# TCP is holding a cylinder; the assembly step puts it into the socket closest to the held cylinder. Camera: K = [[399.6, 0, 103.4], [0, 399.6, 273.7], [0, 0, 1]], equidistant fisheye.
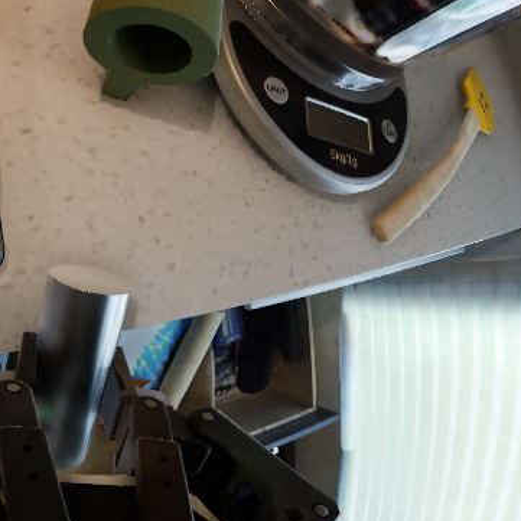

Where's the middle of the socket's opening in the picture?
(149, 50)
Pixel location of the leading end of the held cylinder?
(90, 278)
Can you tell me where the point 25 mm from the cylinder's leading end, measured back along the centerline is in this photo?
(76, 339)
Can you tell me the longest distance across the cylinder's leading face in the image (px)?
86
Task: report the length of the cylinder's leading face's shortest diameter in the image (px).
24
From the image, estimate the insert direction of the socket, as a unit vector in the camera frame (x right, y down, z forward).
[0.19, -0.98, 0.06]
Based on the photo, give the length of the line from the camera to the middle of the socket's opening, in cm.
16.0 cm
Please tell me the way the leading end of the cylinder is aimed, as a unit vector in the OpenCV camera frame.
[0.22, -0.94, -0.26]
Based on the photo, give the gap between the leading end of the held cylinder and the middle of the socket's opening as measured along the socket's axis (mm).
88.3
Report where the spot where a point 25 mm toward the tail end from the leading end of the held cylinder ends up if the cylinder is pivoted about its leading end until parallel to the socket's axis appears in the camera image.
(77, 346)
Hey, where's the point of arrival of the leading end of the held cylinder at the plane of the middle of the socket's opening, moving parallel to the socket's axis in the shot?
(132, 67)
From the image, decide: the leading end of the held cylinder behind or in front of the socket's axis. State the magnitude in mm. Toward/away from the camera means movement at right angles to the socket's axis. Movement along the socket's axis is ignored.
14.6 mm behind
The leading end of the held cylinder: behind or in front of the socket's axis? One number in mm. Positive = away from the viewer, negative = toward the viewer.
+14.6
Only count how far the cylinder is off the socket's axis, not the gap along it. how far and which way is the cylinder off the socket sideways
5.2 mm left
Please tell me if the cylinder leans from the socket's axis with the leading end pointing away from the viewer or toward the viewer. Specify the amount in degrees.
19 deg toward
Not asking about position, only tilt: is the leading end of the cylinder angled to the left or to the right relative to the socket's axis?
right
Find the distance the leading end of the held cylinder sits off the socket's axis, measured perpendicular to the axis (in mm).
15.5
